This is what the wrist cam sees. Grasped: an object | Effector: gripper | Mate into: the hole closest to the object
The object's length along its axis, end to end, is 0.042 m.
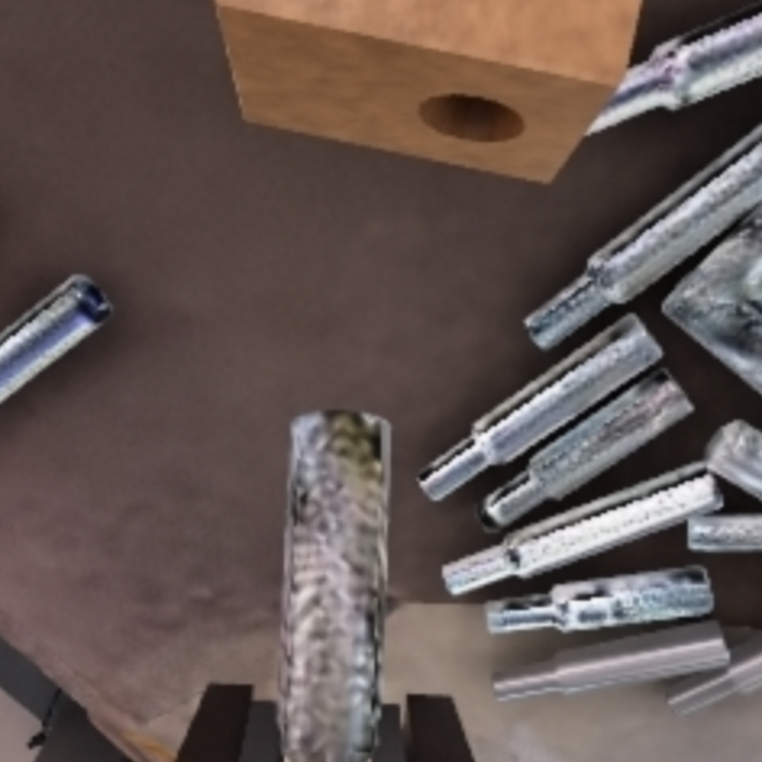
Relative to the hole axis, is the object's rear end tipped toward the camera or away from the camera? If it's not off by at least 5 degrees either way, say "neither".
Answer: toward

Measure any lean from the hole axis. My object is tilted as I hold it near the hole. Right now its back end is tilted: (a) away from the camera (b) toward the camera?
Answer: b

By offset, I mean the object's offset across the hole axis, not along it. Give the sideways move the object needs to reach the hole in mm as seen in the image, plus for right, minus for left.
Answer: +5.8 mm

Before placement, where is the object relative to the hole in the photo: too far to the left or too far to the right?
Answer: It's too far to the left.

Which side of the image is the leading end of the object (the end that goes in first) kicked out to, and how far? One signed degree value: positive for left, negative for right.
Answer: 9°

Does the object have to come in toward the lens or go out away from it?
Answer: out
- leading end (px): [341, 421]
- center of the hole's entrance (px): [470, 119]
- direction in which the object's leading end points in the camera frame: [0.04, -0.99, 0.14]

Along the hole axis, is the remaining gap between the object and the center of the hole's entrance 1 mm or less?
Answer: no
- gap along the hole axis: 29.0 mm
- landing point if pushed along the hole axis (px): [408, 99]
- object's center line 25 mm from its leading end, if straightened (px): [284, 694]
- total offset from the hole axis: 6.1 mm
